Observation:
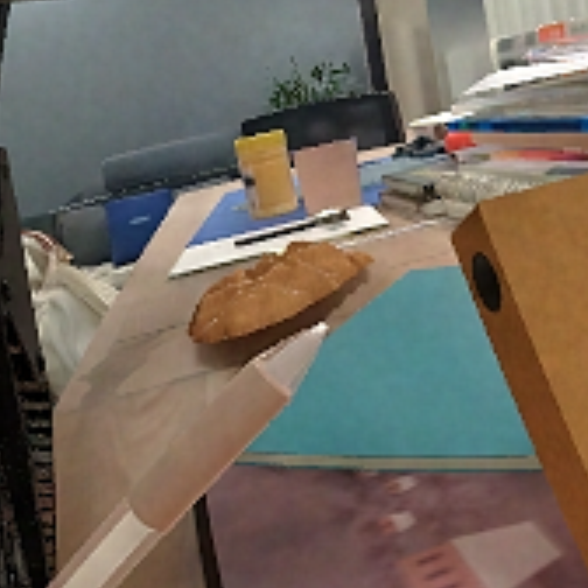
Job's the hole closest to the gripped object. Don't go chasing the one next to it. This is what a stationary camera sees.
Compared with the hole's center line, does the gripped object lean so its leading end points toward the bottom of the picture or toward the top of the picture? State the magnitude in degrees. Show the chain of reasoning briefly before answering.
Leading end at (325, 325)
50 mm back along its center line: (149, 510)
If it were straight, that would be at (66, 404)
The difference has a component of 129.9 px toward the bottom of the picture
At about 5.71 px/mm, that's 129.9 / 5.71 = 22.7 mm
Its back end leans asin(22.7 / 50) = 27° that way, so its leading end points toward the top of the picture
=> 27 degrees up
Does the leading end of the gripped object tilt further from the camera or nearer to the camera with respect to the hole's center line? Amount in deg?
13 degrees nearer
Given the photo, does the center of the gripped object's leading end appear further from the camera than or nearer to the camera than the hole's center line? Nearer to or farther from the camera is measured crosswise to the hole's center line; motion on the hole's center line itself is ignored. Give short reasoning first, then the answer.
Leading end at (325, 325), hole at (486, 283)
Gap along the axis ≈ 35.2 mm
Pushed straight in, it lands at (493, 272)
Its miss has a component of 10.1 px nearer to the camera
Scale that way ≈ 1.94 px/mm
Offset = 10.1 / 1.94 = 5.2 mm
=> nearer
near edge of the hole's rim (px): (497, 279)
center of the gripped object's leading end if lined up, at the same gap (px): (323, 335)
